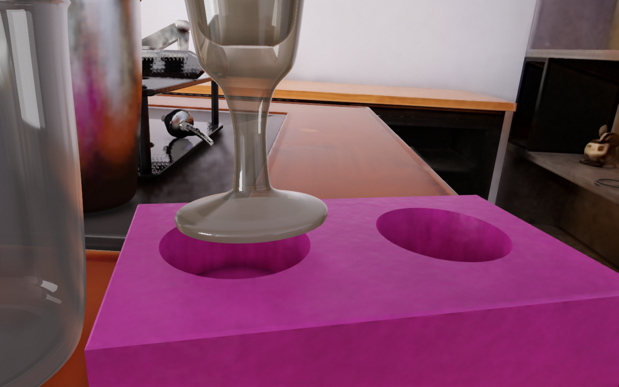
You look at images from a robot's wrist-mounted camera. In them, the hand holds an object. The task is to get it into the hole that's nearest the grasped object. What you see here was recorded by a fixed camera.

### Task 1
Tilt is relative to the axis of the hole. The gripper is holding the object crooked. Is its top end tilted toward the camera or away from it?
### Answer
away

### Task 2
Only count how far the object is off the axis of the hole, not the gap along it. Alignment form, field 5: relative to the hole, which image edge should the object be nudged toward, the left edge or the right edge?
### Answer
Left edge

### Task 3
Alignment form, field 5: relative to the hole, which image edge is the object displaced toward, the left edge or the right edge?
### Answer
Right edge

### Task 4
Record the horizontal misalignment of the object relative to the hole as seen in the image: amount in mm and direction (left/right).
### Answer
4.5 mm right

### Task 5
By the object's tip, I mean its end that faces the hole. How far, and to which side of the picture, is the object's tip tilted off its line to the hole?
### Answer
4° to the right

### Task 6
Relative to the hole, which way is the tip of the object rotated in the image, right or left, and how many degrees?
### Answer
Right, 4 degrees

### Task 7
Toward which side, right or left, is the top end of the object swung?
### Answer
left

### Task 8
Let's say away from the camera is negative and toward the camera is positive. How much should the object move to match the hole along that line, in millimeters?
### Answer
-2.4 mm

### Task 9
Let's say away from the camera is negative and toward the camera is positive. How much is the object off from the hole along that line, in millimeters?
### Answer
+2.4 mm
